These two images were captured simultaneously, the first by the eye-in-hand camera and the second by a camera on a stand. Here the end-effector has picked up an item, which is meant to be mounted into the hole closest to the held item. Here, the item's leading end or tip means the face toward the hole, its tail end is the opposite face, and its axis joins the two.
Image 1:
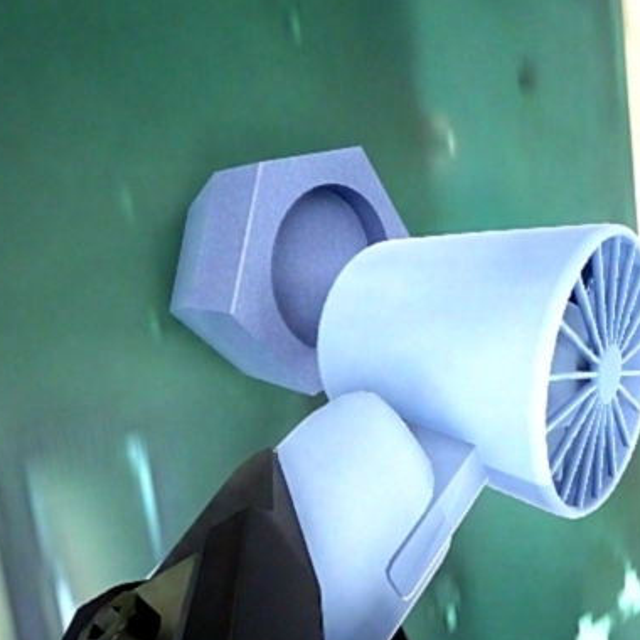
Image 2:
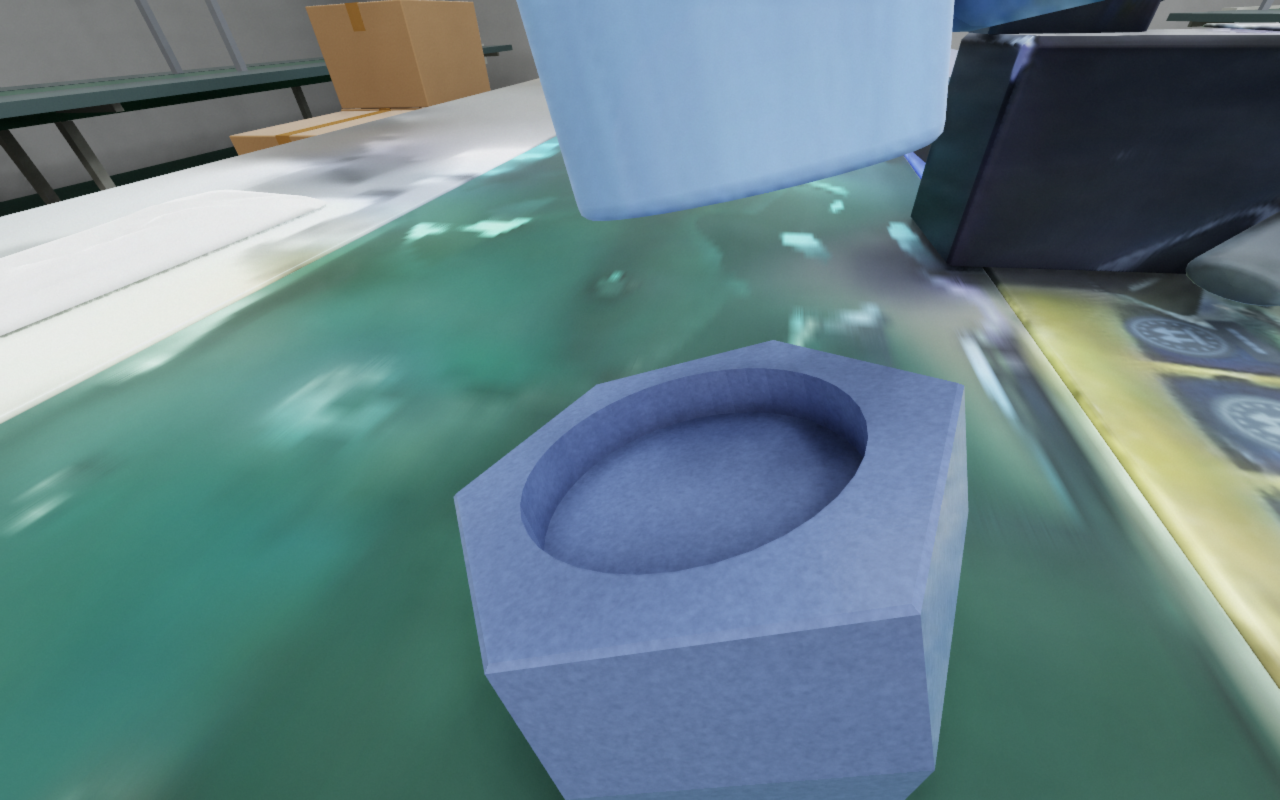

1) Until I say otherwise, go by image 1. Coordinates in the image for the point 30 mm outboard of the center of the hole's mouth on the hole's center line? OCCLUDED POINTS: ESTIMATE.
(409,273)
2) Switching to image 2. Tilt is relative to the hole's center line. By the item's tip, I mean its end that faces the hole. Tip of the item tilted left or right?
Left
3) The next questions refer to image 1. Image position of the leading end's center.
(391,338)
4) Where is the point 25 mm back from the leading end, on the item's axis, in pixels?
(469,351)
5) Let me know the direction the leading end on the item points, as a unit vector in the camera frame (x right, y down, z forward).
[-0.67, -0.12, 0.73]
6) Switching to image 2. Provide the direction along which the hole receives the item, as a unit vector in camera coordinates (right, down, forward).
[0.29, 0.87, 0.39]
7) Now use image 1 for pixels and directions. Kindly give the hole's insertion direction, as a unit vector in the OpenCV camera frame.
[-0.73, -0.12, 0.68]
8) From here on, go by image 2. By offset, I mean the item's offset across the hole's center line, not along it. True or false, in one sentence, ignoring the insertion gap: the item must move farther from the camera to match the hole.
False, it must not move farther from the camera.
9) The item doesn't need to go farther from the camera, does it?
No, it doesn't.
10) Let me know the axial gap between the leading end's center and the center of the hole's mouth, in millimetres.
36.2
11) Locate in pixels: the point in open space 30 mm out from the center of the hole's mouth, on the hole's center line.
(627,268)
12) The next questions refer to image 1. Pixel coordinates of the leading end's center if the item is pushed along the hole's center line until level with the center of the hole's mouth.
(303,323)
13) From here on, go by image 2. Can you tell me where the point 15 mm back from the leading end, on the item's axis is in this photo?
(731,62)
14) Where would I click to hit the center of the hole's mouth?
(681,443)
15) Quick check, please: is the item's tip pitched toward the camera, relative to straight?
No
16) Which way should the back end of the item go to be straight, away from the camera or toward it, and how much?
Away from the camera, 2 degrees.
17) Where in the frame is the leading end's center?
(745,177)
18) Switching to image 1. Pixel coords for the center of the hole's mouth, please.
(338,270)
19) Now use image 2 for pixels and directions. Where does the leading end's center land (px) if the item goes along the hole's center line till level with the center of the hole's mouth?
(785,386)
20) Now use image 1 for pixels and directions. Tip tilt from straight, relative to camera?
5° away from the camera.
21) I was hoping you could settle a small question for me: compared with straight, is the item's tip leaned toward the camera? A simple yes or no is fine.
No
